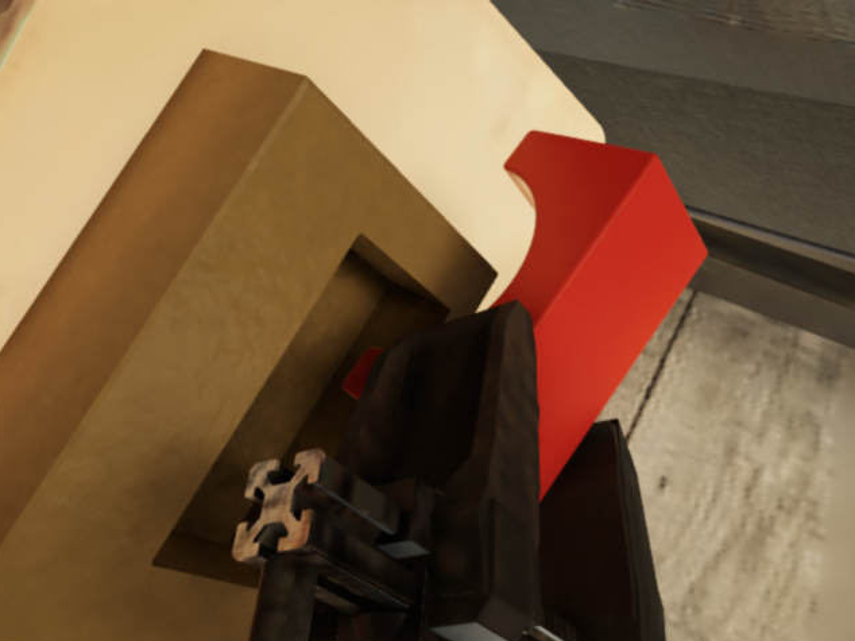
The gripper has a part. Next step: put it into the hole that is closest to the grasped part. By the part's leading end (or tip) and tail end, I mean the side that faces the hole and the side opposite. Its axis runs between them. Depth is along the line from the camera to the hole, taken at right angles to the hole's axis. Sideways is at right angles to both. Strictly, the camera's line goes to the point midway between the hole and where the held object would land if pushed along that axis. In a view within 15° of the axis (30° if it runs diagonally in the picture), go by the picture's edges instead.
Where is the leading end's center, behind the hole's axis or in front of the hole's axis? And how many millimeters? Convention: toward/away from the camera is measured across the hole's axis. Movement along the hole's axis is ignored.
16.6 mm behind
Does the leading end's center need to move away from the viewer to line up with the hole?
no
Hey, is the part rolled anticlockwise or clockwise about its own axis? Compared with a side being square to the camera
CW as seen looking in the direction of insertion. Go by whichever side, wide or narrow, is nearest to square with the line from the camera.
clockwise
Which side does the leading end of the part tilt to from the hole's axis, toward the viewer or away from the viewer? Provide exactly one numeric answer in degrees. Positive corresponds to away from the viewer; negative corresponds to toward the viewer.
7.1
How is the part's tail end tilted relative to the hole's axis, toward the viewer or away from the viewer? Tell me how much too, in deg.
7.1 degrees toward
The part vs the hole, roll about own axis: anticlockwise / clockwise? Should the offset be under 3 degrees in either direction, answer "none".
clockwise
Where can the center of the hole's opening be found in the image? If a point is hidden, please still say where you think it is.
(316, 424)
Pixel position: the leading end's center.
(474, 293)
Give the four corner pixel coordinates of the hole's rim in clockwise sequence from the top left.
(360, 231), (451, 310), (278, 593), (149, 565)
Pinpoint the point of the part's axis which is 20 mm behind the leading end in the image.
(547, 326)
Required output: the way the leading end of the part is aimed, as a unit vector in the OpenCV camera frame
[-0.61, -0.32, 0.72]
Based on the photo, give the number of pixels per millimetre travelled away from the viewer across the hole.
3.8
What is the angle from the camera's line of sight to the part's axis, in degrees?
45.9
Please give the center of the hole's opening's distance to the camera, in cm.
15.0 cm
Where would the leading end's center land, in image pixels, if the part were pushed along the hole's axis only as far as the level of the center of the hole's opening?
(458, 286)
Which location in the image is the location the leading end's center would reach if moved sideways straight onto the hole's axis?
(330, 434)
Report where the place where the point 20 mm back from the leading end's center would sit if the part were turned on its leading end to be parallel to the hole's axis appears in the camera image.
(555, 330)
